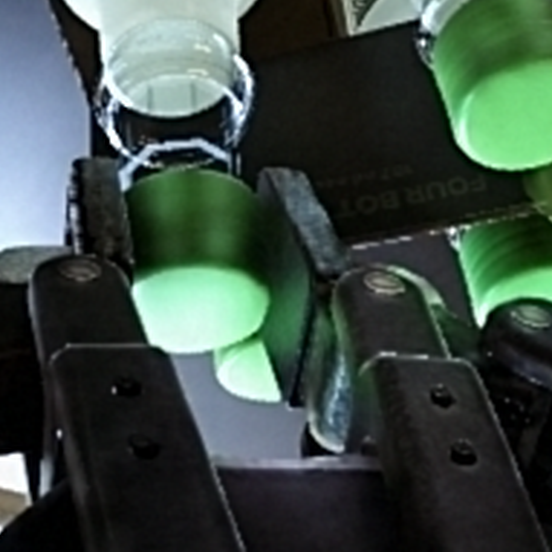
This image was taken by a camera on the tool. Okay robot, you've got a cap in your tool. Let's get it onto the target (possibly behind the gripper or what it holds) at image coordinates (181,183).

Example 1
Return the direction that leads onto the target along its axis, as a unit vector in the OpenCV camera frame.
[0.01, -0.77, 0.64]
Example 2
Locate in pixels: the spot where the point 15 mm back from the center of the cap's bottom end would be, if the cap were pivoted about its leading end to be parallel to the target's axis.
(190, 295)
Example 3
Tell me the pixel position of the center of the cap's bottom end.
(184, 218)
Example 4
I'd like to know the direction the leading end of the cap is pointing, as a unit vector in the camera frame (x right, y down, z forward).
[0.01, -0.79, 0.62]
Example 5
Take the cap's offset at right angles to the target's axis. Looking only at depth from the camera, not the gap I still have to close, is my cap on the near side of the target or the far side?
It's on the far side.
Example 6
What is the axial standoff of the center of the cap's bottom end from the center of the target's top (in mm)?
5.4 mm
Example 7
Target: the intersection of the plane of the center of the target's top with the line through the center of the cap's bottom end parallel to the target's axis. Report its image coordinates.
(182, 193)
